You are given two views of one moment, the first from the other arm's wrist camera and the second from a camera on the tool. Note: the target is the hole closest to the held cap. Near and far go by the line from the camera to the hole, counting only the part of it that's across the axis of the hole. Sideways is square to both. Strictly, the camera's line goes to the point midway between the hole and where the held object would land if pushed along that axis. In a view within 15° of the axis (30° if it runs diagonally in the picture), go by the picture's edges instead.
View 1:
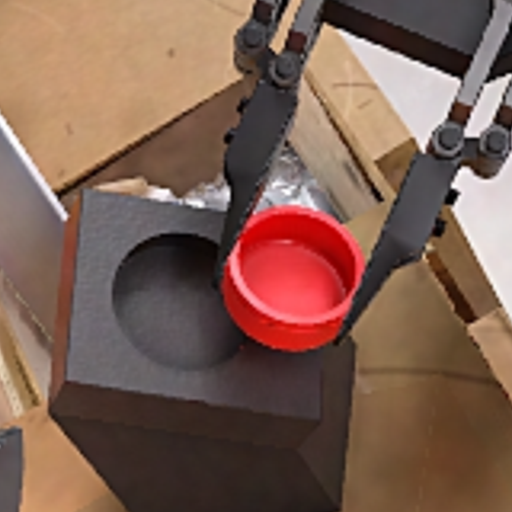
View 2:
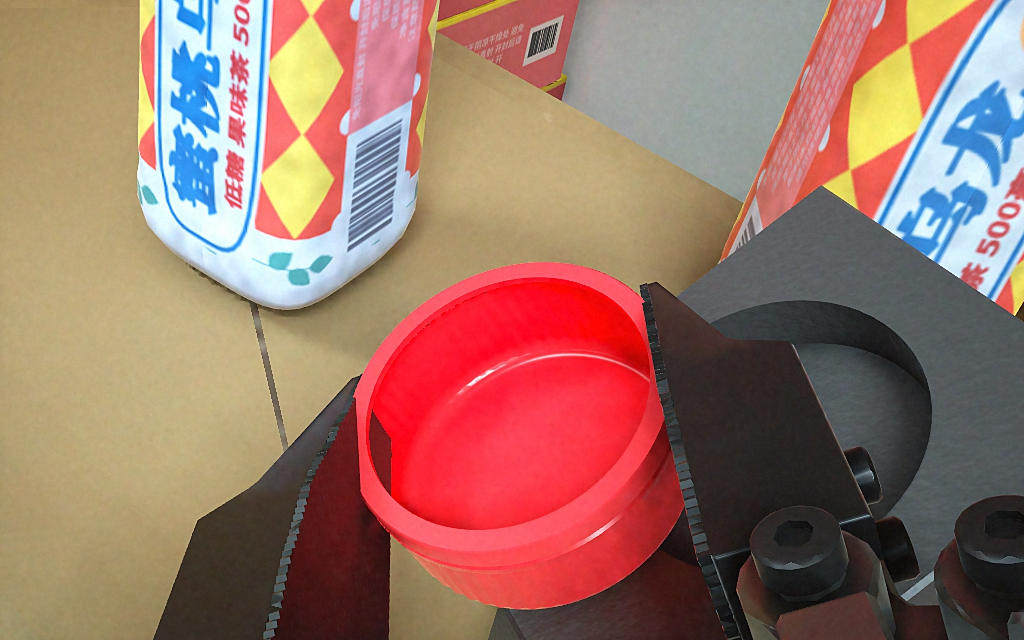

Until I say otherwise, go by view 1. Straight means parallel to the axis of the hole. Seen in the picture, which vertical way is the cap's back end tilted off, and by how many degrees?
Up, 8°
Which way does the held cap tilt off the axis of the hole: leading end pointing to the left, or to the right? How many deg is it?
5 degrees right
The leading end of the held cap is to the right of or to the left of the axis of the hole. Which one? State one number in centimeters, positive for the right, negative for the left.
2.64
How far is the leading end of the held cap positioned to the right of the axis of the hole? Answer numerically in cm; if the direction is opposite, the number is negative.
2.64
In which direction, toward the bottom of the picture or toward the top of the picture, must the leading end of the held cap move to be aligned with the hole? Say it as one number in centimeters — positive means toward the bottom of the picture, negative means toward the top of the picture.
-0.34
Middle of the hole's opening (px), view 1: (184, 300)
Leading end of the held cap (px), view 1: (286, 294)
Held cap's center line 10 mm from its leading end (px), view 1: (292, 277)
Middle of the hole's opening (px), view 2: (763, 426)
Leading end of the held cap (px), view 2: (547, 470)
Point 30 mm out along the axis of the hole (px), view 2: (684, 289)
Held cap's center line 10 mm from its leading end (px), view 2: (523, 429)
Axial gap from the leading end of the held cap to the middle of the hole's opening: 1.85 cm
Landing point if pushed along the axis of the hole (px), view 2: (606, 540)
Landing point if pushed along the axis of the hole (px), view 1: (270, 317)
